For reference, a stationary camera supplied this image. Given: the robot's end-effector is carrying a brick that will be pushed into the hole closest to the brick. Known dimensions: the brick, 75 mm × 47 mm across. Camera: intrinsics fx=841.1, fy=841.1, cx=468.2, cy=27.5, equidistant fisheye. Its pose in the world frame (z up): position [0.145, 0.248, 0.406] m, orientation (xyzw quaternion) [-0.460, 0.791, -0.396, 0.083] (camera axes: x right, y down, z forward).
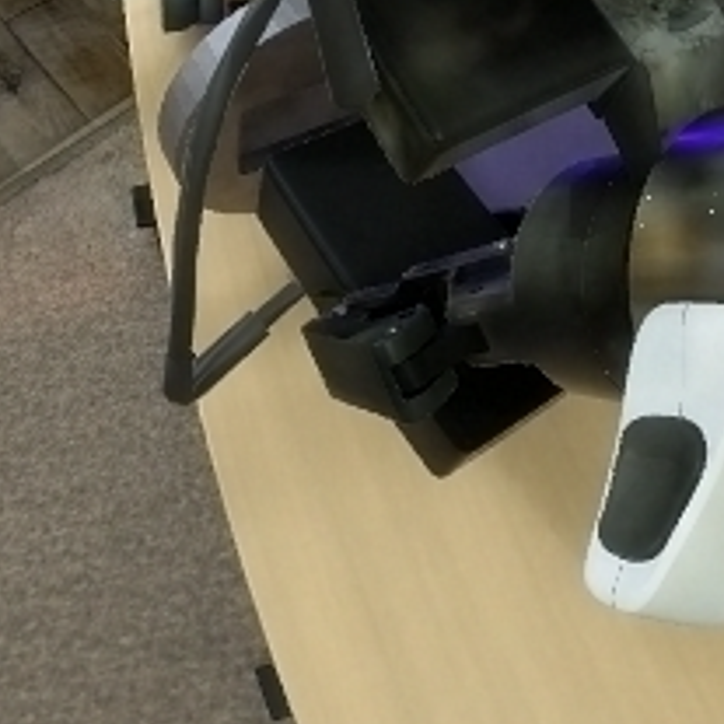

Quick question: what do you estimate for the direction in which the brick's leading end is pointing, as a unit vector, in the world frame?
[1.00, 0.04, 0.04]
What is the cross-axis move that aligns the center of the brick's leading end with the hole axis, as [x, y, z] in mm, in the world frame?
[0.0, -1.5, 7.8]
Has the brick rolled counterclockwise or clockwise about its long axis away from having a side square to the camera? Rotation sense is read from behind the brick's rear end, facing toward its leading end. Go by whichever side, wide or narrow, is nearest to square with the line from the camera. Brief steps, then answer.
Across its leading end, its midline runs from [257, 183] to [392, 129]
Square to the camera, that would run from [262, 200] to [392, 110]
So it's rolled about 27° clockwise
=> clockwise
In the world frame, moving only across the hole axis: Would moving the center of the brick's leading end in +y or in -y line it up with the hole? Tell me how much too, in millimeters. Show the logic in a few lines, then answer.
Move right ≈ 4.7 mm, along [0.00, -0.91, 0.42]
Move away from the camera ≈ -6.5 mm, along [0.00, -0.42, -0.91]
y: 4.7 × -0.91 + -6.5 × -0.42 = -1.5 mm
=> -y, 1.5 mm
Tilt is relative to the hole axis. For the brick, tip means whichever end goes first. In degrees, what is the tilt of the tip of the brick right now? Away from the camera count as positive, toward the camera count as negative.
-3°
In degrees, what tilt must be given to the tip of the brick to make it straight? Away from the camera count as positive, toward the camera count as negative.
+3°
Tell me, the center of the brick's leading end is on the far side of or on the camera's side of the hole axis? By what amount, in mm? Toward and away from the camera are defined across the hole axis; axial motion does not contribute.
Can't tell exactly from this view: somewhere between 4.0 mm to the far side and 18.0 mm to the far side. A closer look or another angle would help.
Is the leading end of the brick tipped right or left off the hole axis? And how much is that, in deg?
left, 1 degree
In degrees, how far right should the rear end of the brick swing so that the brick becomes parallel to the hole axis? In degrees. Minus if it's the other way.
-1
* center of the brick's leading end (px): [327, 155]
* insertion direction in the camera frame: [-0.56, -0.66, 0.50]
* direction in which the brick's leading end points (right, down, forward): [-0.59, -0.68, 0.45]
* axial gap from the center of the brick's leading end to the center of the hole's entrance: 15.7 mm
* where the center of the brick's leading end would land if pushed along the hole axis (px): [311, 130]
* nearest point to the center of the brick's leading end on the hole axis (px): [332, 144]
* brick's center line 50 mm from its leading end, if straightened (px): [385, 241]
